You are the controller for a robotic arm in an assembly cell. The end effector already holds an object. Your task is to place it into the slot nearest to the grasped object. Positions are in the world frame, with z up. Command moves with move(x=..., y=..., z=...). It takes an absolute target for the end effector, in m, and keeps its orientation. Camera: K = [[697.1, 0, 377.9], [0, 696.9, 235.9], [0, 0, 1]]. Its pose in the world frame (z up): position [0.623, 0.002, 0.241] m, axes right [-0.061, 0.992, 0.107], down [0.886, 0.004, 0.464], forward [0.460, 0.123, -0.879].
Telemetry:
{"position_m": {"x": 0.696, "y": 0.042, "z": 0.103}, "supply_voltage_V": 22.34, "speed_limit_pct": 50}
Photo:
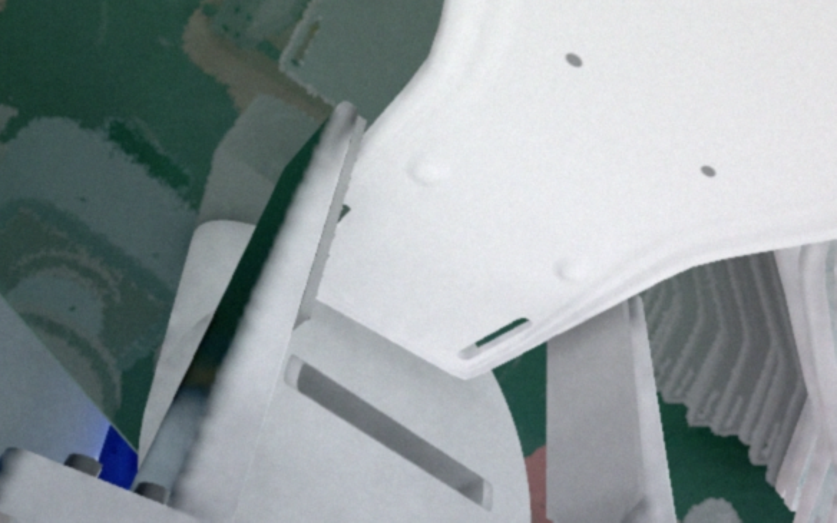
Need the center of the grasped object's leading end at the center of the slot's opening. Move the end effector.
move(x=0.729, y=0.051, z=0.111)
